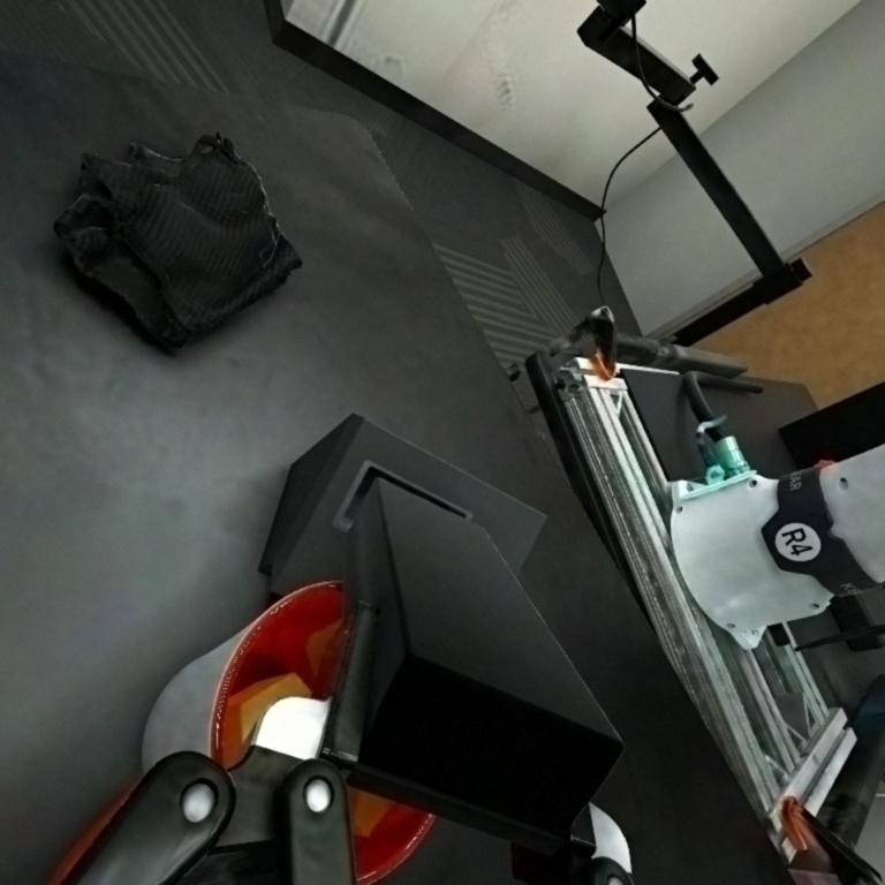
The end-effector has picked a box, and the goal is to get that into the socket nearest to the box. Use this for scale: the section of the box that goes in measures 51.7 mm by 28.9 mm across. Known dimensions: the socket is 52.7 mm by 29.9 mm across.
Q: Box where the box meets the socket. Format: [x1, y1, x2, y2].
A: [220, 360, 710, 850]
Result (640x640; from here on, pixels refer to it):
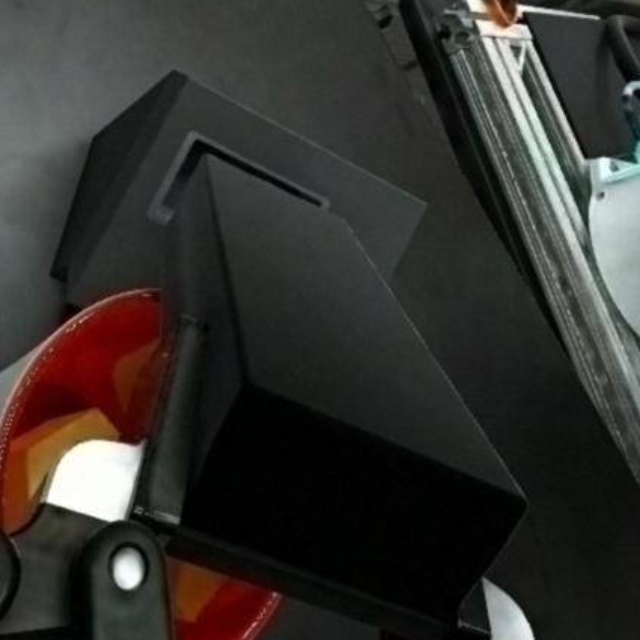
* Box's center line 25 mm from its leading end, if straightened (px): (274, 246)
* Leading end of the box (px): (255, 224)

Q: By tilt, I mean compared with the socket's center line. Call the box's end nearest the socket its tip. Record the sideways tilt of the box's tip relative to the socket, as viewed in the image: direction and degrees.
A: Right, 6.7°

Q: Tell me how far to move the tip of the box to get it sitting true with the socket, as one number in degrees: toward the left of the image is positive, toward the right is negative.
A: 6.7°
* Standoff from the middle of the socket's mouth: 24.7 mm
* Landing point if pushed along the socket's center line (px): (239, 206)
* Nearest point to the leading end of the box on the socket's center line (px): (257, 226)
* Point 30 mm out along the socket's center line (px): (261, 231)

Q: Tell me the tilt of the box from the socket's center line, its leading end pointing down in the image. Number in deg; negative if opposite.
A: -5.6

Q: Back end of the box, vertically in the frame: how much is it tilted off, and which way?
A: 5.6°, down
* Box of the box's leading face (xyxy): [161, 150, 345, 293]
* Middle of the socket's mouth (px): (241, 208)

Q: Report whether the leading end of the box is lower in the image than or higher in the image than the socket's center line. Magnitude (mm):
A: Higher, 0.8 mm

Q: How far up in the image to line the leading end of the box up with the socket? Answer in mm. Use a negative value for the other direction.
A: -0.8
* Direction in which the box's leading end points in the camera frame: [-0.15, -0.20, 0.97]
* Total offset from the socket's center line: 1.0 mm
